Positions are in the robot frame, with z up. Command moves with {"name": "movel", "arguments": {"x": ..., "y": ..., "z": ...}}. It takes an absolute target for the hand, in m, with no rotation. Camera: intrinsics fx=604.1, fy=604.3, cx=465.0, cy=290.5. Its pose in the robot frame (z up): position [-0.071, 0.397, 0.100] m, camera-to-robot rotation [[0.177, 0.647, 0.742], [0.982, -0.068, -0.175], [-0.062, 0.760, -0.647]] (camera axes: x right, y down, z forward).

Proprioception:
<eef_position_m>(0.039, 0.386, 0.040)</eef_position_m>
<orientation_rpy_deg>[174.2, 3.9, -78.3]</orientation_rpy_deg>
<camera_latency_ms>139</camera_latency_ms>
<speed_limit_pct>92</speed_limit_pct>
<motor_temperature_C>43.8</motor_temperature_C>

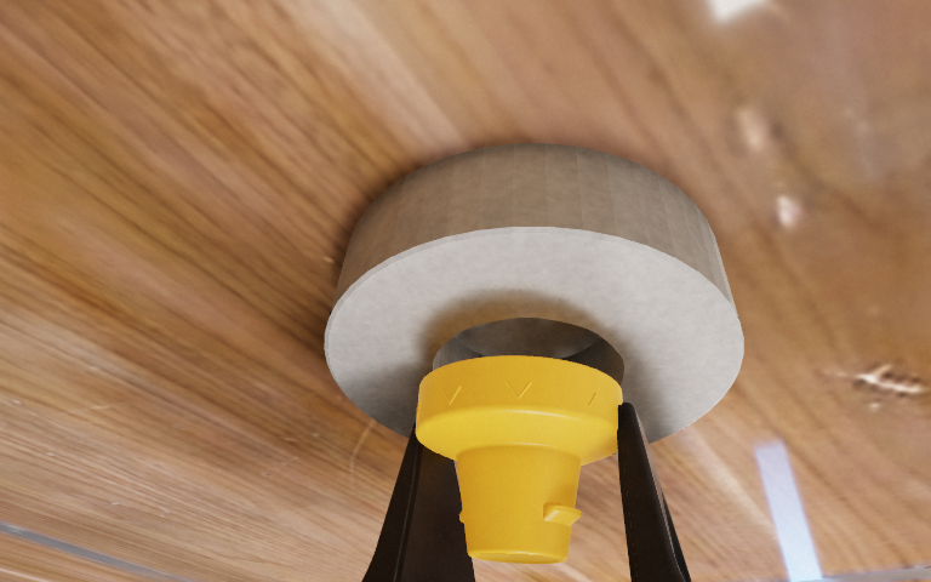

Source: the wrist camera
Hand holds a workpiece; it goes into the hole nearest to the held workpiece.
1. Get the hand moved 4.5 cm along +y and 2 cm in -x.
{"name": "movel", "arguments": {"x": 0.019, "y": 0.431, "z": 0.040}}
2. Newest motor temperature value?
43.8 C
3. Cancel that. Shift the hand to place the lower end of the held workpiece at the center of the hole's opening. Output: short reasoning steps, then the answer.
Now at (0.039, 0.386, 0.040)
Move by (0.011, 0.000, -0.011)
x: 0.039 + 0.011 = 0.050
y: 0.386 + 0.000 = 0.386
z: 0.040 - 0.011 = 0.029
Final answer: {"name": "movel", "arguments": {"x": 0.050, "y": 0.386, "z": 0.029}}
